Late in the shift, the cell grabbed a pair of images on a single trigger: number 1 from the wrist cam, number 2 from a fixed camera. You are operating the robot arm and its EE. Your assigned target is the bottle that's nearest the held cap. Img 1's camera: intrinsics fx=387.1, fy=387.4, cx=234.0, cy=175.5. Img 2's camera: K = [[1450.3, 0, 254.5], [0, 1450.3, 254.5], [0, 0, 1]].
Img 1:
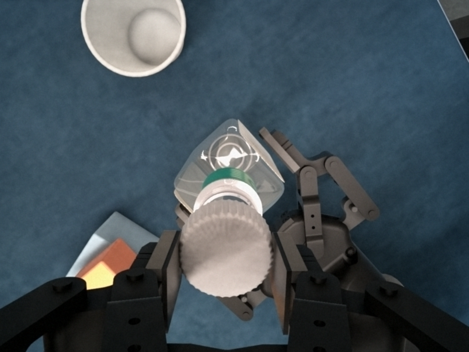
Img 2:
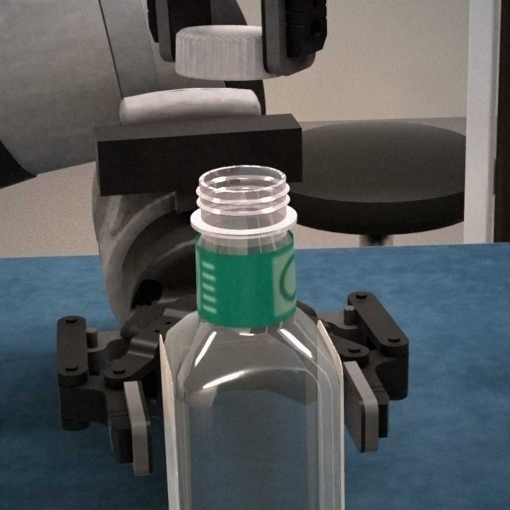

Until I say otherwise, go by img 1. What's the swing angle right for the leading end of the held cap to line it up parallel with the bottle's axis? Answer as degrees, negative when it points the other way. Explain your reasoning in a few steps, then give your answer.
Leading end at (225, 240)
10 mm back along its center line: (225, 252)
If it were straight, that would be at (225, 250)
The difference has a component of 0.6 px right
At about 2.62 px/mm, that's 0.6 / 2.62 = 0.2 mm
Its back end leans asin(0.2 / 10) = 1° that way, so its leading end points left
=> 1

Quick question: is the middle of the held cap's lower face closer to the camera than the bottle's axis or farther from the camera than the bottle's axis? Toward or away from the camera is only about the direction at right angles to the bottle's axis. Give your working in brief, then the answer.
Img 1: leading end at (225, 240), bottle at (227, 221)
Img 2: leading end at (230, 72), bottle at (242, 178)
Let g be the gap along the axis, d the offset away from img 1's camera, and s the offset to the right in img 1
s ≈ -0.4 mm
In img 1 it looks 7.8 mm out along the axis: 0.33 g + 0.94 d = 7.8
In img 2 it looks 35.5 mm out along the axis: 0.95 g + 0.25 d + 0.19 s = 35.5
Solving: g = 38.9 mm, d = -5.3 mm
=> closer

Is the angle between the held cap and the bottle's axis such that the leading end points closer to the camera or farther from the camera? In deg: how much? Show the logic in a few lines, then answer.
If it were straight, the held cap would be seen about 22° from end-on
It's seen about 28° from end-on
Its back end leans 28 - 22 = 6° farther from the camera, so its leading end points closer to the camera
=> closer, 6°

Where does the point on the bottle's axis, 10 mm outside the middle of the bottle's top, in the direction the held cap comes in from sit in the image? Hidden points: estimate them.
(227, 228)

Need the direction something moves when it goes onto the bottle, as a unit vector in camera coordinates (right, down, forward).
[0.00, -0.22, 0.98]

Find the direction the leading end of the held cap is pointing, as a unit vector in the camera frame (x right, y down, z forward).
[-0.02, -0.32, 0.95]

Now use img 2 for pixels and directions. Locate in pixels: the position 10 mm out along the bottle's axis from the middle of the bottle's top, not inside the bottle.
(241, 150)

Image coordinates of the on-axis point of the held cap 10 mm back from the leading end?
(230, 42)

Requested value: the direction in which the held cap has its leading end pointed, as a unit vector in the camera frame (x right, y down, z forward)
[-0.02, 0.96, 0.26]

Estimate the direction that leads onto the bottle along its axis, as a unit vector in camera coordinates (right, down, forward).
[0.03, 0.93, 0.36]

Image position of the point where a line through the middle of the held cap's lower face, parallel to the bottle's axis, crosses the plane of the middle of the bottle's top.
(234, 182)

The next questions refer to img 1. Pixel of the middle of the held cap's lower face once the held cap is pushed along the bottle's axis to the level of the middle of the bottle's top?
(227, 211)
